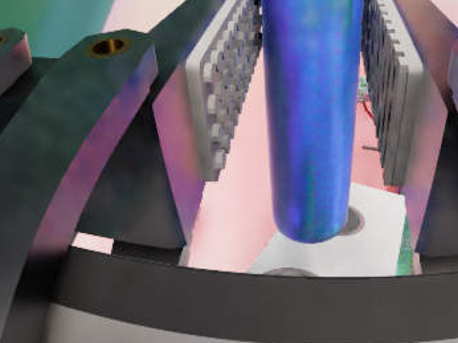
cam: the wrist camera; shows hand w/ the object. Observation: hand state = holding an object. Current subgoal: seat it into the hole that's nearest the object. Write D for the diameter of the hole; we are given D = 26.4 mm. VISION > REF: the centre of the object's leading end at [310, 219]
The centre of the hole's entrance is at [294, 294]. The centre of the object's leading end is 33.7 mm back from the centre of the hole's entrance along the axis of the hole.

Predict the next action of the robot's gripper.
Tilt the object's tail end 8° right and 15° farther from the camera, pivoting on its leading end. Shift the object 0.9 mm right and 3.3 mm closer to the camera. Then slide it straight in.
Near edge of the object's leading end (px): [305, 246]
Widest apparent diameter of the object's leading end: 72 px
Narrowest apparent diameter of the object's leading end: 52 px
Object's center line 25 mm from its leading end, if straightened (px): [324, 154]
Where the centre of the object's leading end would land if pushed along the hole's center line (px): [293, 288]
